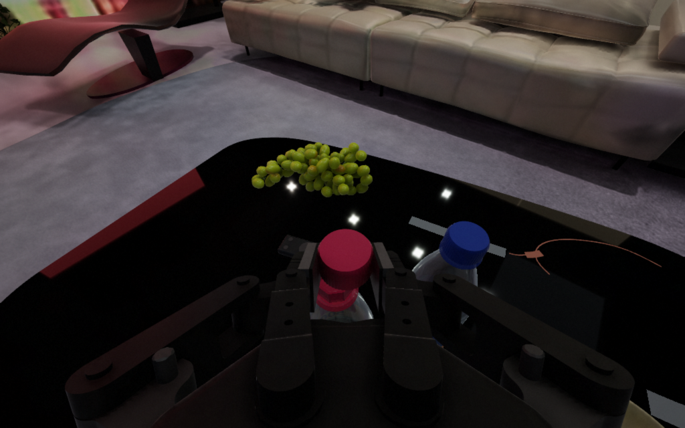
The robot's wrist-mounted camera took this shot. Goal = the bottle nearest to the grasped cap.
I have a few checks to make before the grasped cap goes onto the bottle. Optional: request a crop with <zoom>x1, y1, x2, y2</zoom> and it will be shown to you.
<zoom>290, 210, 410, 330</zoom>
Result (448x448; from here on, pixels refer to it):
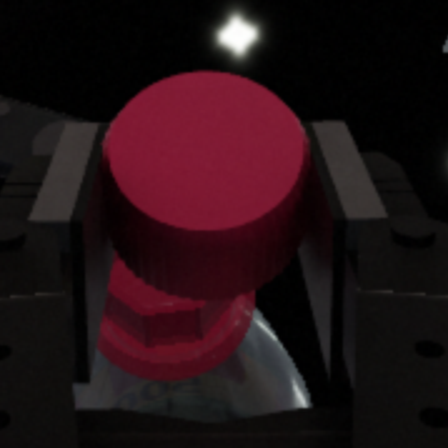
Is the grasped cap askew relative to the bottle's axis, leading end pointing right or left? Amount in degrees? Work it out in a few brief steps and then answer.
Leading end at (206, 208)
10 mm back along its center line: (206, 170)
If it were straight, that would be at (205, 171)
The difference has a component of 0.8 px right
At about 6.98 px/mm, that's 0.8 / 6.98 = 0.1 mm
Its back end leans asin(0.1 / 10) = 1° that way, so its leading end points left
So: Left, 1 degree
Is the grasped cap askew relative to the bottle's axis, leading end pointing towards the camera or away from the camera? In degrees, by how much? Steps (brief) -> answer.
If it were straight, the grasped cap would be seen about 31° from end-on
It's seen about 33° from end-on
Its back end leans 33 - 31 = 2° away from the camera, so its leading end points towards the camera
So: Towards, 2 degrees
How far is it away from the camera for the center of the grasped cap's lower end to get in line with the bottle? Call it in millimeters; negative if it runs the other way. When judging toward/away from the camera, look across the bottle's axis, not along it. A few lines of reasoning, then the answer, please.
Leading end at (206, 208), bottle at (164, 248)
Gap along the axis ≈ 22.7 mm
Pushed straight on, it lands at (208, 280)
Its miss has a component of 34.3 px towards the camera
Scale that way ≈ 5.35 px/mm
Offset = 34.3 / 5.35 = 6.4 mm
So: 6.4
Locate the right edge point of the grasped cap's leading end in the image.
(306, 202)
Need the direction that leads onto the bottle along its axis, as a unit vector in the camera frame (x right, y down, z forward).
[0.02, 0.67, 0.74]
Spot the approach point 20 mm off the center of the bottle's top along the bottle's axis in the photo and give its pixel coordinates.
(158, 185)
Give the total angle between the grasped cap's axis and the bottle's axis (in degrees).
1 degree
